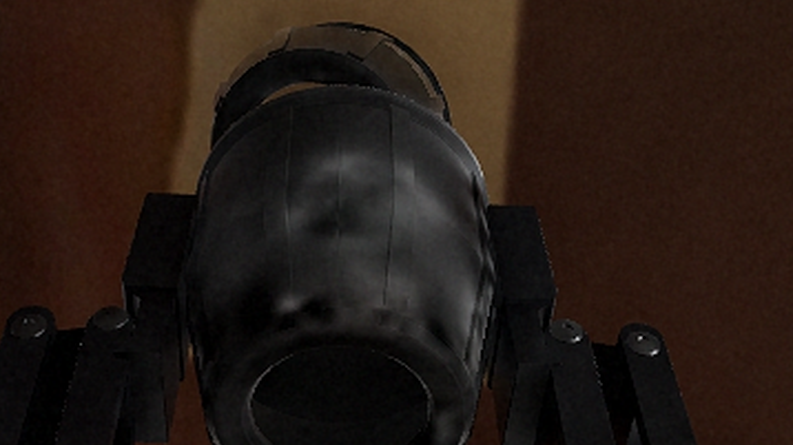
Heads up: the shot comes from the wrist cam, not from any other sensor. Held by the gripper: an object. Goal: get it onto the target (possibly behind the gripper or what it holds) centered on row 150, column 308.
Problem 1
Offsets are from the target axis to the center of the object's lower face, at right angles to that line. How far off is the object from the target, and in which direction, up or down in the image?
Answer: 9.1 mm down

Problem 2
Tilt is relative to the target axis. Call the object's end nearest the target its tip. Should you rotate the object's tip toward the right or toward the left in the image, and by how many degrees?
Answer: Toward the right, 5.7°

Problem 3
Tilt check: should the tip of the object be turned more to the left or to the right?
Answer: right

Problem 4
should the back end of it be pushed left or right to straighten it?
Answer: left

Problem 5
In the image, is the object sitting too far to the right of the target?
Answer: Yes

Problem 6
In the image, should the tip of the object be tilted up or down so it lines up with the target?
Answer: down
